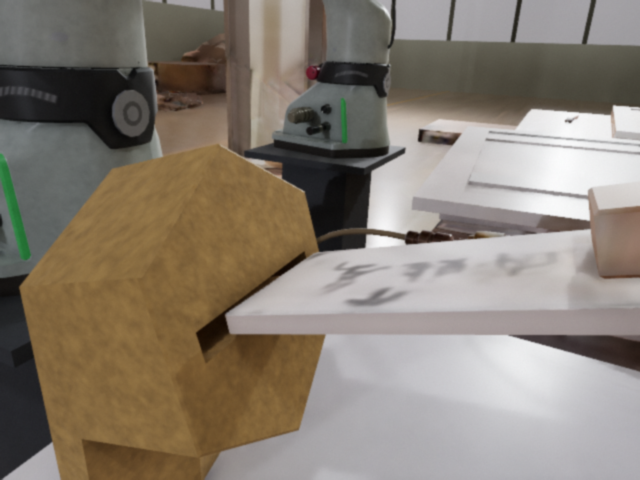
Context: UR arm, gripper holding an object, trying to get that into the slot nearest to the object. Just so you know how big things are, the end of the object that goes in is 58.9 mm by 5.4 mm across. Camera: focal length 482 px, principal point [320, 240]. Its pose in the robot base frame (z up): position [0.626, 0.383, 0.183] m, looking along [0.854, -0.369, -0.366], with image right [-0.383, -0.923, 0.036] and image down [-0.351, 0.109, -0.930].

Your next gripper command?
Roll the object 3 deg counterclockwise, as seen from its tail end. Shift the object 0.0034 m down in the image and 0.0038 m towards the camera. Then guide it straight in.

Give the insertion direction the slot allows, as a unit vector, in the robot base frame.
[0.71, 0.65, -0.29]

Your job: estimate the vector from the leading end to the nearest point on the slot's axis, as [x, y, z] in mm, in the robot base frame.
[-3.6, 3.3, -1.6]

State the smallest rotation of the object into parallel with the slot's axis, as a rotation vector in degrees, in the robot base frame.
[-1, 0, 0]
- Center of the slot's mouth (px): [263, 297]
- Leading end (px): [277, 286]
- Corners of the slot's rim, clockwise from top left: [195, 332], [304, 250], [310, 273], [205, 364]
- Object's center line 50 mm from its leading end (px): [431, 279]
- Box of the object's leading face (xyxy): [220, 252, 317, 333]
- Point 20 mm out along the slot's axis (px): [318, 295]
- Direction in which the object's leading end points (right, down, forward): [-0.88, 0.08, 0.46]
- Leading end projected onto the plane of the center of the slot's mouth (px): [269, 287]
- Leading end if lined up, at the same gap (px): [271, 297]
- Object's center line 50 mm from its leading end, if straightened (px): [431, 278]
